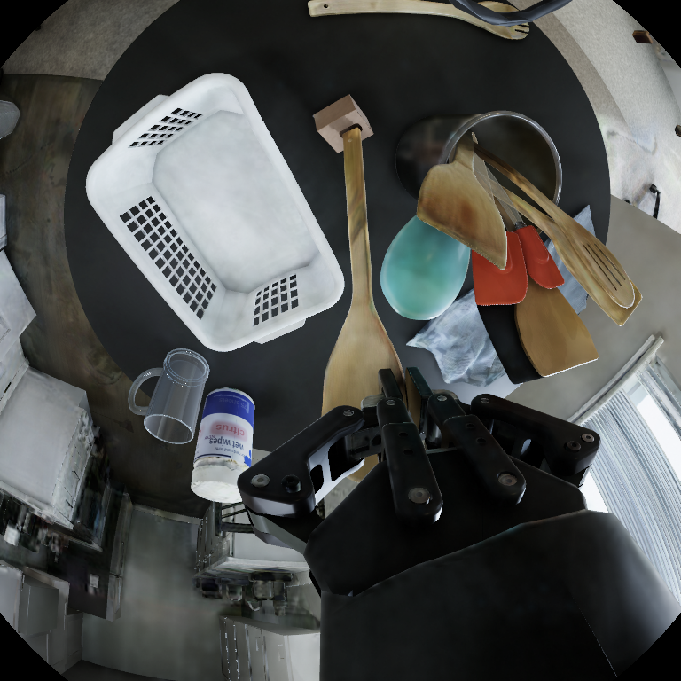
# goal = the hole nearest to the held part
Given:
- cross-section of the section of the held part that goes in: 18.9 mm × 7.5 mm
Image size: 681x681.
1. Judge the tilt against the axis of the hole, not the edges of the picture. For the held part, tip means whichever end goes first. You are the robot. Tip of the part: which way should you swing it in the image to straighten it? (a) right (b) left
b

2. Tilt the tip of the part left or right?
Left

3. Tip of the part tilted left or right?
Right

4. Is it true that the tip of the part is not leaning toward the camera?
Yes

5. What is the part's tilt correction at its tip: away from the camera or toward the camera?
The tip needs 2.7° toward the camera.

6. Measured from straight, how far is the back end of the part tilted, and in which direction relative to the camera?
2.7°, toward the camera
